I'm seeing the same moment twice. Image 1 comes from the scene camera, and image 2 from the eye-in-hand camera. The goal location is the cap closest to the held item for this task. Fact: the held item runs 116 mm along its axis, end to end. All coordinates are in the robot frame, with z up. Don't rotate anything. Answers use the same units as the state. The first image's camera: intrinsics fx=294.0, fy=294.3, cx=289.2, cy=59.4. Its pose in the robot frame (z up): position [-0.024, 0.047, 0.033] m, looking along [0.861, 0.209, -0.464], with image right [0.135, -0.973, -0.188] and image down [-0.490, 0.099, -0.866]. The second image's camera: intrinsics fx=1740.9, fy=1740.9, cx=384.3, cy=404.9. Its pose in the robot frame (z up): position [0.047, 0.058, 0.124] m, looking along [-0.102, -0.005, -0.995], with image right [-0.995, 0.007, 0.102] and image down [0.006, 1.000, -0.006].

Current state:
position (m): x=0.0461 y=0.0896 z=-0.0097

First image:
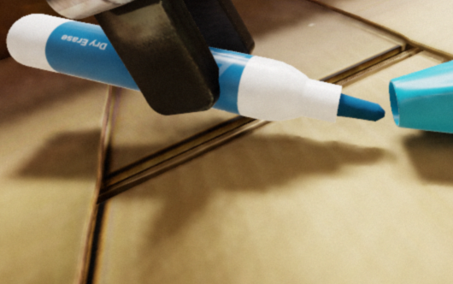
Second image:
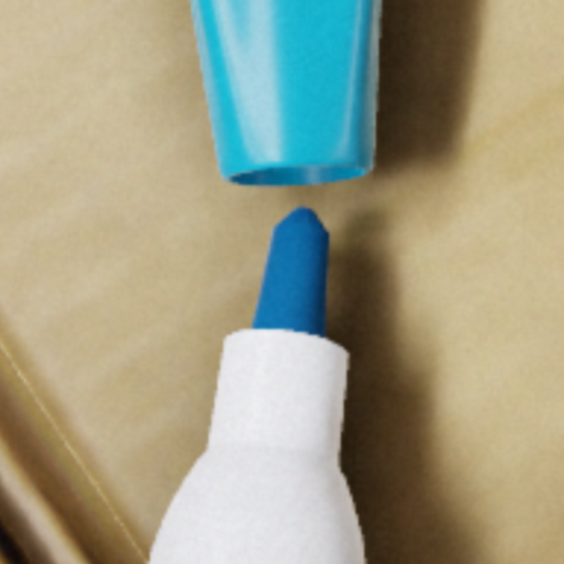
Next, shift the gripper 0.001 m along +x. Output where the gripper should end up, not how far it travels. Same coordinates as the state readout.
x=0.0471 y=0.0896 z=-0.0097
